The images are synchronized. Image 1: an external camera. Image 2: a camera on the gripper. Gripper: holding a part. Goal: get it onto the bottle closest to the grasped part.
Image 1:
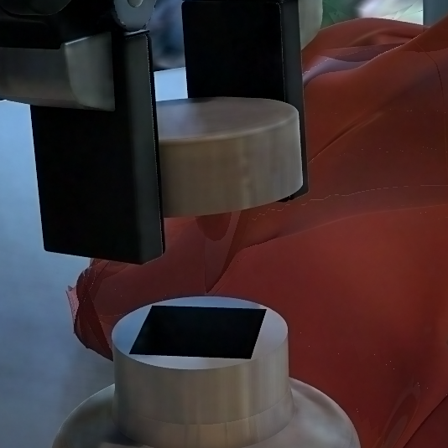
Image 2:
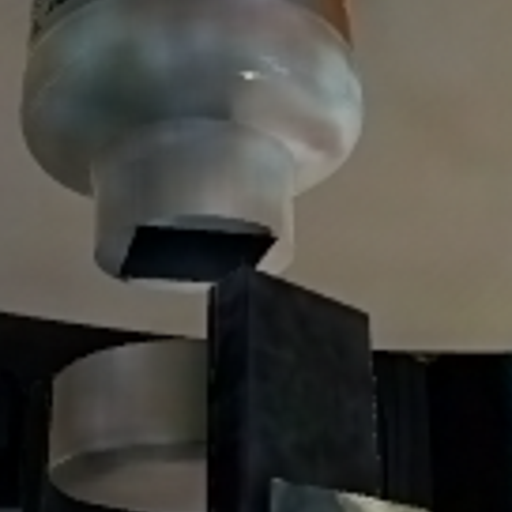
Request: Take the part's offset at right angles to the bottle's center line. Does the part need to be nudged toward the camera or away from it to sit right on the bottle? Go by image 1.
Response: Toward it
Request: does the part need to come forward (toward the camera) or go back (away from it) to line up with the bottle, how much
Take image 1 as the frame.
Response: forward, 7.3 mm
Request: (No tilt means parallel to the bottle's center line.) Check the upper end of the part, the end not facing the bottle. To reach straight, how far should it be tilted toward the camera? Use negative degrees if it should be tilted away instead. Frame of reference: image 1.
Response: 6°
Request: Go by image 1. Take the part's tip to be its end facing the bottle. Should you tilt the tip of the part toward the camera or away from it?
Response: away
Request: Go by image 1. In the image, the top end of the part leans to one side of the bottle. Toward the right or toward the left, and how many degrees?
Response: Toward the left, 2°
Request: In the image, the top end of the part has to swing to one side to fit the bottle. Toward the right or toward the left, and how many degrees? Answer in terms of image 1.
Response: Toward the right, 2°
